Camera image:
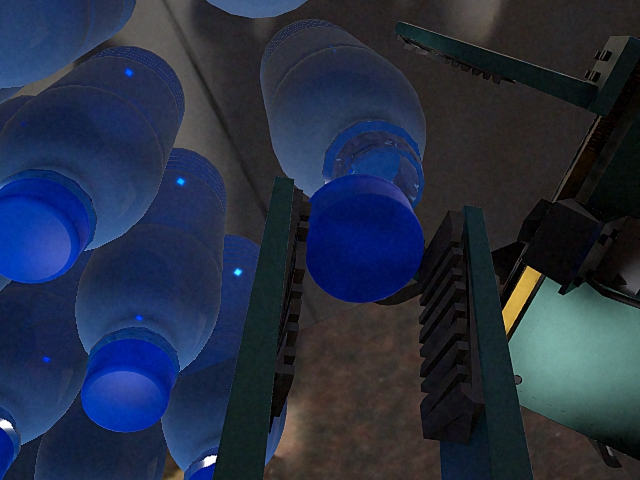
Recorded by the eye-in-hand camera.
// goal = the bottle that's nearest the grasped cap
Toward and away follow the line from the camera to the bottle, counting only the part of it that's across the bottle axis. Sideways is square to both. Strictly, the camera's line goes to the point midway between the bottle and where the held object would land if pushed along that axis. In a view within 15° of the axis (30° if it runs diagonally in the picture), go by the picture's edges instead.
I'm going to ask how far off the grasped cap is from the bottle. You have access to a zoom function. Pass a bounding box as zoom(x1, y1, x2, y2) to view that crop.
zoom(210, 70, 460, 320)
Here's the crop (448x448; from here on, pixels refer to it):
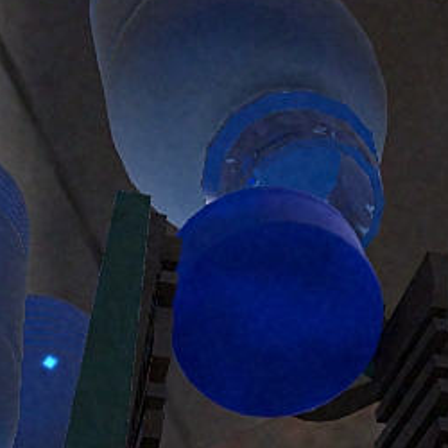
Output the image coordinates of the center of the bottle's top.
(311, 209)
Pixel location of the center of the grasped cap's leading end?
(262, 284)
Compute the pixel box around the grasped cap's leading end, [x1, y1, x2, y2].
[159, 186, 364, 374]
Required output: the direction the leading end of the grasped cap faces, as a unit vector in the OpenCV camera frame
[-0.11, -0.44, 0.89]
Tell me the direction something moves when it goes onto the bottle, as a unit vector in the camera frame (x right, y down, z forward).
[-0.12, -0.42, 0.90]
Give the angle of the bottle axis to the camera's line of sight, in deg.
23.7 deg
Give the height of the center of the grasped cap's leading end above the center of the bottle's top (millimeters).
25 mm
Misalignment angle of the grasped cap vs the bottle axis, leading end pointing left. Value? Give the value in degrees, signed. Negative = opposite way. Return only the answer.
-1.1
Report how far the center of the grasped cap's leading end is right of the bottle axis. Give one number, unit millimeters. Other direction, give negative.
-12
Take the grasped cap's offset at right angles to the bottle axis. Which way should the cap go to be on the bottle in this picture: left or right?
right
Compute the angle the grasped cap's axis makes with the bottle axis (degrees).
1.3 deg
